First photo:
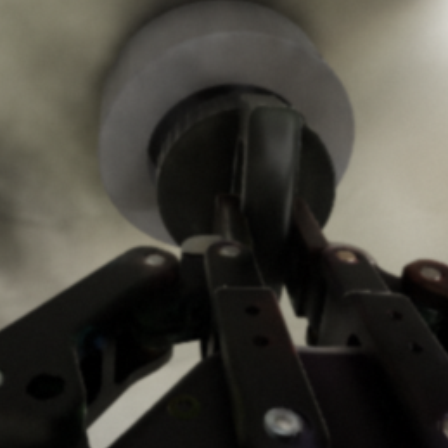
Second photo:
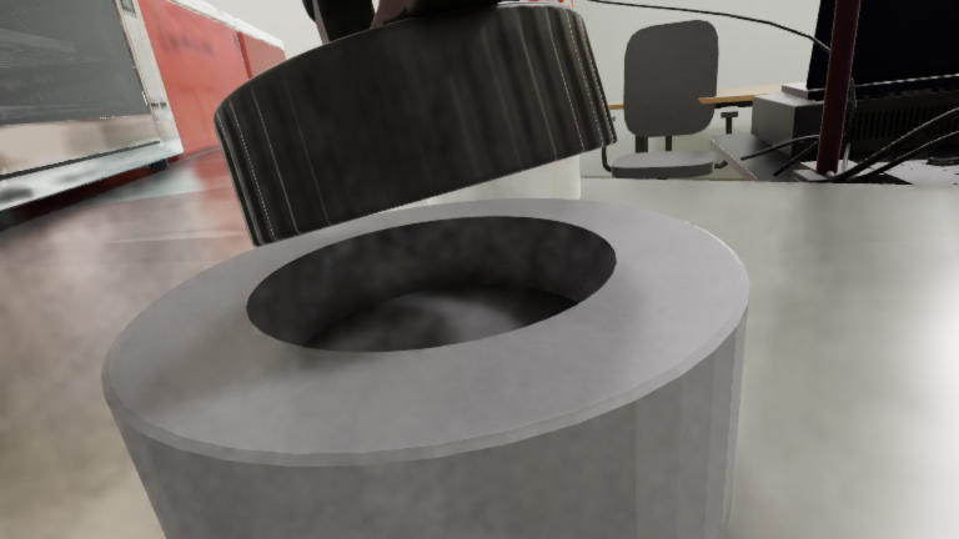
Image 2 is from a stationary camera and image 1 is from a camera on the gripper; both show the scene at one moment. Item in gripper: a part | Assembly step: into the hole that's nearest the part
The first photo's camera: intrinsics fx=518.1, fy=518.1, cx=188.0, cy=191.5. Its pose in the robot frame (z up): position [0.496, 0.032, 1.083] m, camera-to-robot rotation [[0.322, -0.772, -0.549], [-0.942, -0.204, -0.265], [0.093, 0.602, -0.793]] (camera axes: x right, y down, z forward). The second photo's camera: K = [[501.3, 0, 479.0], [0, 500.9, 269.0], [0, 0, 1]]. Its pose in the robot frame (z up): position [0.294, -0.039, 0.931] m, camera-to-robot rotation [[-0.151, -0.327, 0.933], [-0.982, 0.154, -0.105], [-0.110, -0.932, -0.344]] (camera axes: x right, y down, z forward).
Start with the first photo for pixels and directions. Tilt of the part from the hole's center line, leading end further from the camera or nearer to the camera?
further

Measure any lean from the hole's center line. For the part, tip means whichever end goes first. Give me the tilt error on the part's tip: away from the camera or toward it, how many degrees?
Away from the camera, 14°

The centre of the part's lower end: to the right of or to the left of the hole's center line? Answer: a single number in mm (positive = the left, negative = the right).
-3.1

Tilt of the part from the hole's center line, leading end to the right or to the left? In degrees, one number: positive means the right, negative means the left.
0
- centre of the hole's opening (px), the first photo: (227, 158)
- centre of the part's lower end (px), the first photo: (240, 174)
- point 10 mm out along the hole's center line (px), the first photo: (231, 171)
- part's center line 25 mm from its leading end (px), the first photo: (247, 199)
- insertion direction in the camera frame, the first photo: [-0.09, -0.60, 0.79]
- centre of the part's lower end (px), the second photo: (438, 196)
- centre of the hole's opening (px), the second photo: (433, 263)
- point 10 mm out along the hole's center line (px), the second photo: (426, 214)
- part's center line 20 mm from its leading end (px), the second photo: (407, 92)
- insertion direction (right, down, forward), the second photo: [0.11, 0.93, 0.34]
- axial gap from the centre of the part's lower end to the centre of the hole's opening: 13.0 mm
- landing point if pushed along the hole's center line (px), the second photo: (447, 259)
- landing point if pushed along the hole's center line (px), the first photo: (235, 157)

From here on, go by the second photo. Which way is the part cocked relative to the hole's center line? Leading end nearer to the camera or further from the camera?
nearer
